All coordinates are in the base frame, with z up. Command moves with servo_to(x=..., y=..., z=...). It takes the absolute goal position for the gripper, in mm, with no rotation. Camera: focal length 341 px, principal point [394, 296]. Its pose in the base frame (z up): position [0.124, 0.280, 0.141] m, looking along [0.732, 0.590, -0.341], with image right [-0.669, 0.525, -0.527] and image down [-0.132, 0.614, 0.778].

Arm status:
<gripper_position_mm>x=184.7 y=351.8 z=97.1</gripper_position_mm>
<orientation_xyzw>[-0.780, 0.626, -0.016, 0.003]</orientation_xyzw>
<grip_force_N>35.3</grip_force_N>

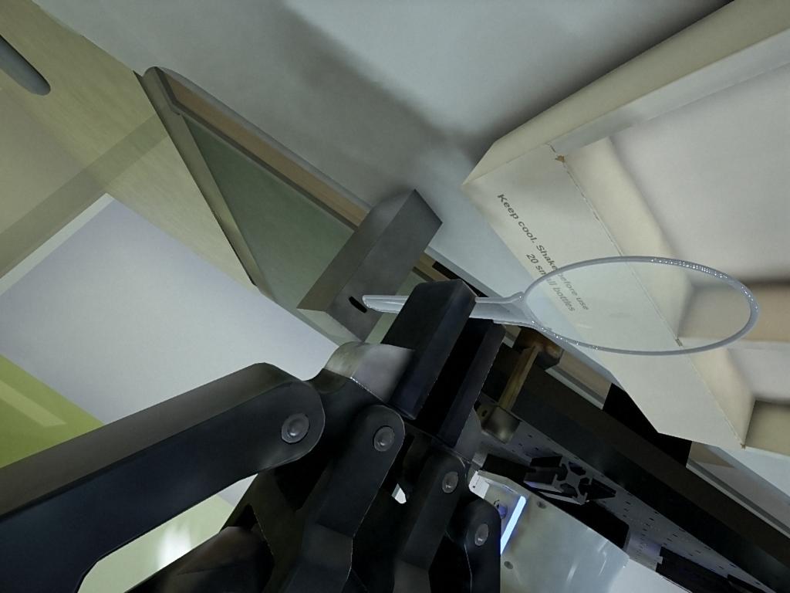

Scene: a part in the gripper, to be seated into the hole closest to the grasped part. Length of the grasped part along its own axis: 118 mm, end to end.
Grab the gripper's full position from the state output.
x=184.7 y=351.8 z=97.1

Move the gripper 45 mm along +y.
servo_to(x=184.7, y=396.8, z=97.1)
